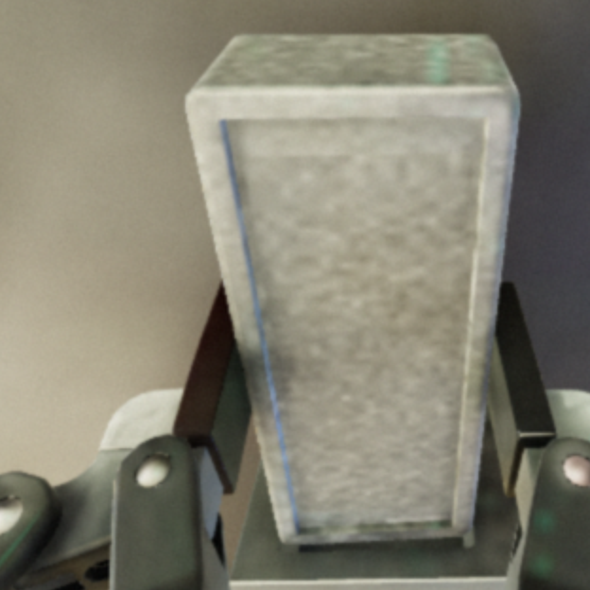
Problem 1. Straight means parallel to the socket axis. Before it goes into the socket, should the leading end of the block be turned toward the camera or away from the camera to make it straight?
toward

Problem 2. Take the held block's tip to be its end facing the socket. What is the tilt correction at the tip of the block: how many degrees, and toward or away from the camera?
6° toward the camera

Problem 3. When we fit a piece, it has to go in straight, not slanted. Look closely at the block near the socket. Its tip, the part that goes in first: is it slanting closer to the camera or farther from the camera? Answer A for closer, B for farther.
B
